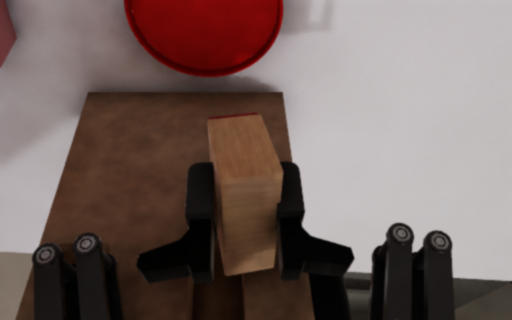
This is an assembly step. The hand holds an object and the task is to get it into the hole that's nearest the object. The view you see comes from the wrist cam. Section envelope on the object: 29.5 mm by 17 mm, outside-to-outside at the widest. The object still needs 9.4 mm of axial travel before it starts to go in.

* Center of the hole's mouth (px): [216, 280]
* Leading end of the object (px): [241, 238]
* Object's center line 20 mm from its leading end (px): [241, 200]
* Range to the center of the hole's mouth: 14.6 cm
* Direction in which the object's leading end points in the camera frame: [-0.02, 0.75, 0.66]
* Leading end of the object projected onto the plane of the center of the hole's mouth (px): [241, 249]
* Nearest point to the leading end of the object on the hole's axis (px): [215, 270]
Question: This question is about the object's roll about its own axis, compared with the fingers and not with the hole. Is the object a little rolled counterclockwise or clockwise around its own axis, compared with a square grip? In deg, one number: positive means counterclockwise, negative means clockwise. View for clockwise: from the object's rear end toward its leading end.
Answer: 9
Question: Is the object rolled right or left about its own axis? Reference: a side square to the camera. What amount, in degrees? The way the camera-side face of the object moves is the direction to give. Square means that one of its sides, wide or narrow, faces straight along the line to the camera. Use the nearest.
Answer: 11° right
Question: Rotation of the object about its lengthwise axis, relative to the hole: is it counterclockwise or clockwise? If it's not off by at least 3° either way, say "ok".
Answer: Counterclockwise
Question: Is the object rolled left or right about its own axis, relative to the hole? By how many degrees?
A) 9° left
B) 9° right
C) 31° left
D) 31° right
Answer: B
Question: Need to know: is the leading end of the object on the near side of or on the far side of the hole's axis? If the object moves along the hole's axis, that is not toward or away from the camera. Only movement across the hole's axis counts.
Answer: Far side
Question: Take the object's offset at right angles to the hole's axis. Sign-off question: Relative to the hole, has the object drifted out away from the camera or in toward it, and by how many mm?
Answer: Out away from the camera, 12 mm
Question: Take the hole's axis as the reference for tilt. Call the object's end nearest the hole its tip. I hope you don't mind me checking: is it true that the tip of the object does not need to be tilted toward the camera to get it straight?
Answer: Yes
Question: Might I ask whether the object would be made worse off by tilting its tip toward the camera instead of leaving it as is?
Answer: Yes
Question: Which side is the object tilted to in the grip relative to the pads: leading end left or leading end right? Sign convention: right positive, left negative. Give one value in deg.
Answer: 0
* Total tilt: 11°
